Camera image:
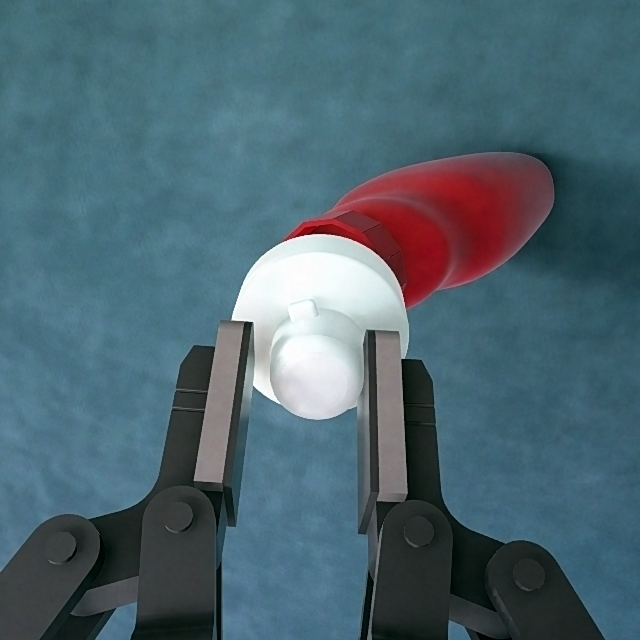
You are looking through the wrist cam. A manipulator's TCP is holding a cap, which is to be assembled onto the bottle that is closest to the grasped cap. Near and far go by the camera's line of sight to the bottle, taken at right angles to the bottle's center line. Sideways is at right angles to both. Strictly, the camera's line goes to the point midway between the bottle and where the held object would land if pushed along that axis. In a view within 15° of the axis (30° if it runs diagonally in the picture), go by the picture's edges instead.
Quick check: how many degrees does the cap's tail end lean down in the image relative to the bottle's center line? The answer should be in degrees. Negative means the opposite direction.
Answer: 19
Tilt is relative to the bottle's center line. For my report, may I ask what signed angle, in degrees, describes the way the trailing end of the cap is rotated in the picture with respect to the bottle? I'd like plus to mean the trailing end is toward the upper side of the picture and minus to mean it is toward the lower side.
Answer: -19°
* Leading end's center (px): (321, 312)
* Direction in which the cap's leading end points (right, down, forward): [0.03, -0.42, 0.91]
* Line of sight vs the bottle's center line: 31 deg
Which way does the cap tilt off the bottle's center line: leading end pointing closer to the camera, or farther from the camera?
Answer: Farther
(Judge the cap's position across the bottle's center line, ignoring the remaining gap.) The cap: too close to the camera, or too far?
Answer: Too close
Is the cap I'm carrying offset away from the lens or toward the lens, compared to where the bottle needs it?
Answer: It's offset toward the lens.
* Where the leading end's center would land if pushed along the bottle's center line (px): (355, 290)
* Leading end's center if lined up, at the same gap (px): (293, 304)
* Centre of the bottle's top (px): (329, 282)
